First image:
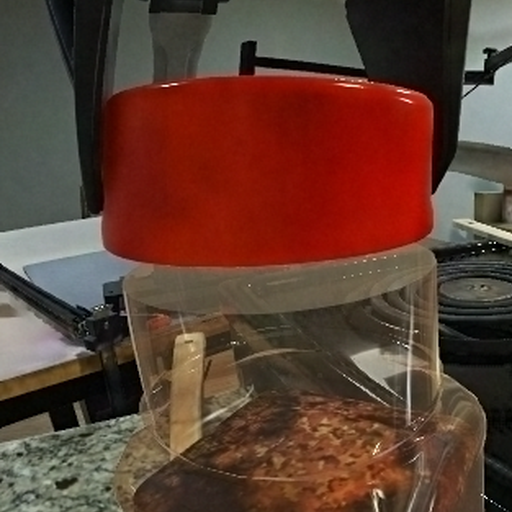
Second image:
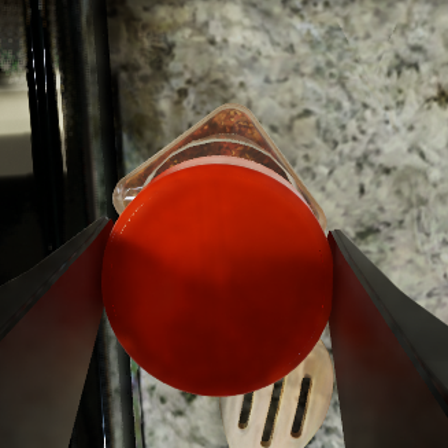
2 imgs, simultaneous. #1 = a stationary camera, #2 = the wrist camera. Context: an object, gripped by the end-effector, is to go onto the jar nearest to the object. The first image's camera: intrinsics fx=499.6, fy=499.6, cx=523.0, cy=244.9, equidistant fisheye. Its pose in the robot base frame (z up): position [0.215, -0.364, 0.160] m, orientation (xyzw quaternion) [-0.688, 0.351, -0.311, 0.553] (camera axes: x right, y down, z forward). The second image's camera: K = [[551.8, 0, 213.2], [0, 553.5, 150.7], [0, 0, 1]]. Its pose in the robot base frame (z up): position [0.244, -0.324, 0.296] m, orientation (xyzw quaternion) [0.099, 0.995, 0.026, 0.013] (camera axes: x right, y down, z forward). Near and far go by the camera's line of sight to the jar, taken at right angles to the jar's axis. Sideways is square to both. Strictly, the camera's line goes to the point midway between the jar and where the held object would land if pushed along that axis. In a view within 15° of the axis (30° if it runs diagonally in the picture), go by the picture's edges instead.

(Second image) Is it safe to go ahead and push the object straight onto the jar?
No. Move the object 6.7 mm up in the image. Then slide it straight on.
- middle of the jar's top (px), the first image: (278, 259)
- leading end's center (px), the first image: (268, 228)
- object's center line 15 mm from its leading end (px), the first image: (266, 138)
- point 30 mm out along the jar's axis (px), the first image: (277, 66)
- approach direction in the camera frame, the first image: [-0.04, 0.98, 0.19]
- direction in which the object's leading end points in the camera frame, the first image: [-0.05, 0.98, 0.19]
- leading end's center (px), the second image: (218, 260)
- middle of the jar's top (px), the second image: (220, 232)
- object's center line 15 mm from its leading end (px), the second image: (217, 275)
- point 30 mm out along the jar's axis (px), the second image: (219, 259)
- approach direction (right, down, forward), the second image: [0.02, -0.05, 1.00]
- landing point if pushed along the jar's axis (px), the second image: (219, 256)
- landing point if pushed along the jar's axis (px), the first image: (269, 251)
